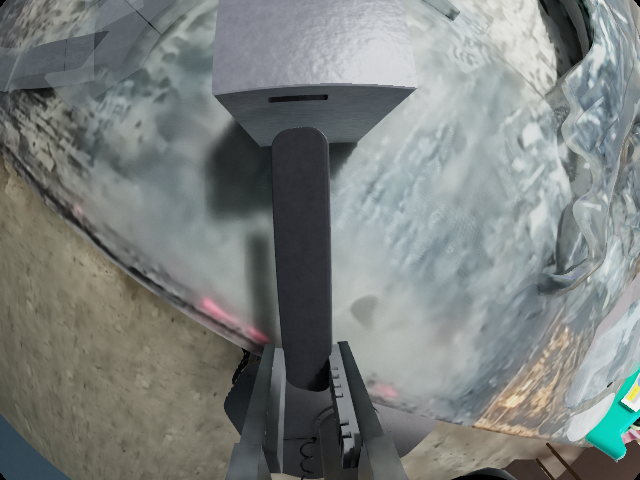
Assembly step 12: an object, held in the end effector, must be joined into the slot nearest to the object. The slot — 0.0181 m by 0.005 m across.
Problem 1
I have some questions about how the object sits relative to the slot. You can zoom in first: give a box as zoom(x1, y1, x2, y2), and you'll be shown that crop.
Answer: zoom(180, 60, 480, 360)
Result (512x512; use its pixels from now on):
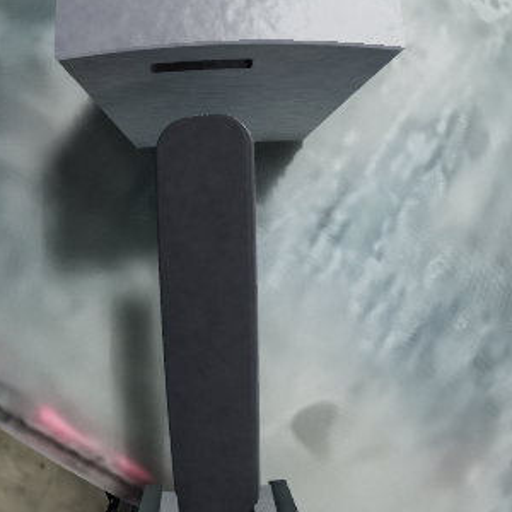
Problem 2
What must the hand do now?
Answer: Roll the object 19° clockwise, as seen from its back end. Then push it straight in.
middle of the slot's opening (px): [201, 65]
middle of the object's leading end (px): [203, 116]
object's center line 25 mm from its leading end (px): [206, 260]
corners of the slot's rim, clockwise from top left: [147, 64], [254, 58], [251, 68], [151, 73]
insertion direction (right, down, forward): [-0.05, -0.98, -0.17]
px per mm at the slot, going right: 5.7
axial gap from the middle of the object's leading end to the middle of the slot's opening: 9.7 mm
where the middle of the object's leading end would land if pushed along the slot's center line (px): [201, 64]
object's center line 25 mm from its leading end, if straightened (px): [210, 260]
